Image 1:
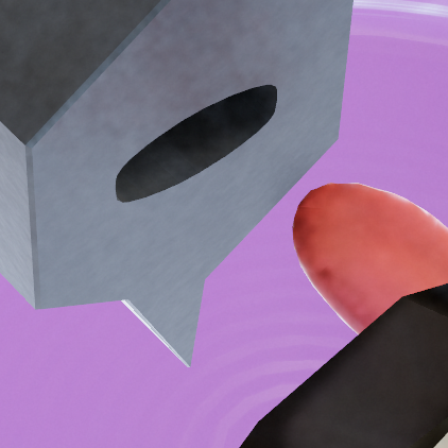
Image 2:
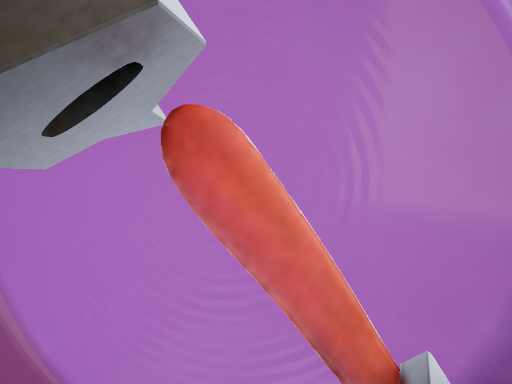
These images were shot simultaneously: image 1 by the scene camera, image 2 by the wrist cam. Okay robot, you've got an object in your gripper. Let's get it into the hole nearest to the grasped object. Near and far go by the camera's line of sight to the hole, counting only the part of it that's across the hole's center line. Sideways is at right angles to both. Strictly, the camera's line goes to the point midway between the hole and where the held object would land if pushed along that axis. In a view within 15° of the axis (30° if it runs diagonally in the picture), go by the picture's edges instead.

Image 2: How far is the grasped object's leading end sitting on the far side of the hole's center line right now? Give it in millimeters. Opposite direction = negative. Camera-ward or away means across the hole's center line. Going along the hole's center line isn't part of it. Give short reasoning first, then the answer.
Image 2: leading end at [173, 108], hole at [92, 100]
Image 1: leading end at [311, 191], hole at [197, 143]
Let g be the gap along the axis, d the offset away from image 2's camera, and s the offset to the right in image 2
s ≈ 13.0 mm
In image 2 it looks 9.6 mm out along the axis: 0.92 g + 0.38 d - 0.02 s = 9.6
In image 1 it looks -4.8 mm across the axis (down is positive): 0.76 d - 0.65 s = -4.8
Solving: g = 8.7 mm, d = 4.8 mm
So: 4.8
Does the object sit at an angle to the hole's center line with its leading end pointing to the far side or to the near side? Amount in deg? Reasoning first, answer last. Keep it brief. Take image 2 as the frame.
Leading end at [173, 108]
50 mm back along its center line: [308, 303]
If it were straight, that would be at [307, 309]
The difference has a component of 3.7 px to the far side
At about 0.78 px/mm, that's 3.7 / 0.78 = 4.7 mm
Its back end leans asin(4.7 / 50) = 5° that way, so its leading end points to the near side
So: 5° to the near side
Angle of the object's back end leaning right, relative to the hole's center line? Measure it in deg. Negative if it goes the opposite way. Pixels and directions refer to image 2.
2
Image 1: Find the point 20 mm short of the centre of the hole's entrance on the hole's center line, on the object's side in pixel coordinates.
[308, 241]
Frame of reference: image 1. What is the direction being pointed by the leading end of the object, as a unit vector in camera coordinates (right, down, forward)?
[-0.58, -0.65, 0.48]
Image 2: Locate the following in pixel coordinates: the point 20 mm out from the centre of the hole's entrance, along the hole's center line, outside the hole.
[145, 183]
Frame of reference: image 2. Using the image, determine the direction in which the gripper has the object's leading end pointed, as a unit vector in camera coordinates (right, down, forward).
[-0.57, -0.82, -0.01]
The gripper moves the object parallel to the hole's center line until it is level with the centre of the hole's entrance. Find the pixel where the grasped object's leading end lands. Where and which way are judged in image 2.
[151, 75]
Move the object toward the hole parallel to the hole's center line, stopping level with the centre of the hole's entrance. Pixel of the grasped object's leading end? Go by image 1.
[265, 152]
